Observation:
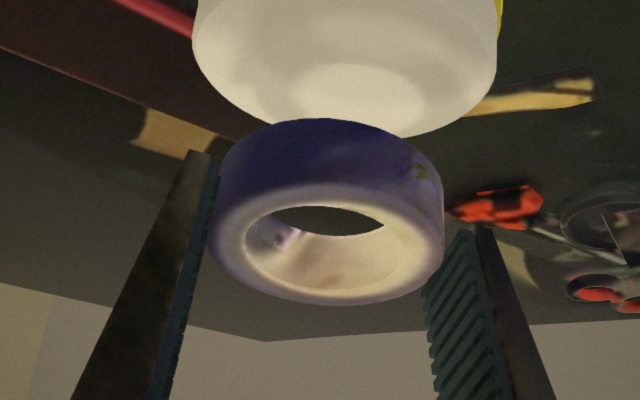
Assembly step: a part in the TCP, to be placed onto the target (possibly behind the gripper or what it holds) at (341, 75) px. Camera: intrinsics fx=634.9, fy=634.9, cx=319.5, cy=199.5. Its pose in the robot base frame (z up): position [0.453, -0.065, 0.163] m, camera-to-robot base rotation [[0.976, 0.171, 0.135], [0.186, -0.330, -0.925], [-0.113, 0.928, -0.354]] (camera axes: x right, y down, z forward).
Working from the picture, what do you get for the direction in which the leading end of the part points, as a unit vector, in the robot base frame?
[0.03, -0.26, -0.96]
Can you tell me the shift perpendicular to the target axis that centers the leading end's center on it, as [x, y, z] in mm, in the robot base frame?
[-1.6, 6.0, 0.0]
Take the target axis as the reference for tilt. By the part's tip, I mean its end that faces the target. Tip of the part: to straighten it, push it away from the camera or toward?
Toward
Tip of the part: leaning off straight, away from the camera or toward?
Away
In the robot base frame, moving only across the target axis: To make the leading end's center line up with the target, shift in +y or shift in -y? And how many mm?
+y, 6.0 mm
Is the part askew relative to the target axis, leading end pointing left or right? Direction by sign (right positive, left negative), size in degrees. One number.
-1
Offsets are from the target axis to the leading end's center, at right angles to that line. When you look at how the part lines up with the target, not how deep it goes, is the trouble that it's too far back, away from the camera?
Yes
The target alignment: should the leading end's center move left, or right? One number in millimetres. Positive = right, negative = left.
-0.6
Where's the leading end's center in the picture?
(329, 193)
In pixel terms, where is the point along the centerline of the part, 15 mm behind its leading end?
(324, 245)
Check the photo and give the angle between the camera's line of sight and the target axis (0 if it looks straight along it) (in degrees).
58 deg
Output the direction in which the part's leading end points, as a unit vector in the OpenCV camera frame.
[0.09, -0.80, 0.59]
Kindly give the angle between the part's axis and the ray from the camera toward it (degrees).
53 deg
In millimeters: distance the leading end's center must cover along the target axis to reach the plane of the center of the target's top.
29.7 mm
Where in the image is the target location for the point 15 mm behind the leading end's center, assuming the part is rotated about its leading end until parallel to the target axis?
(322, 252)
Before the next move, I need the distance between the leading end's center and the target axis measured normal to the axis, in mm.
6.2 mm
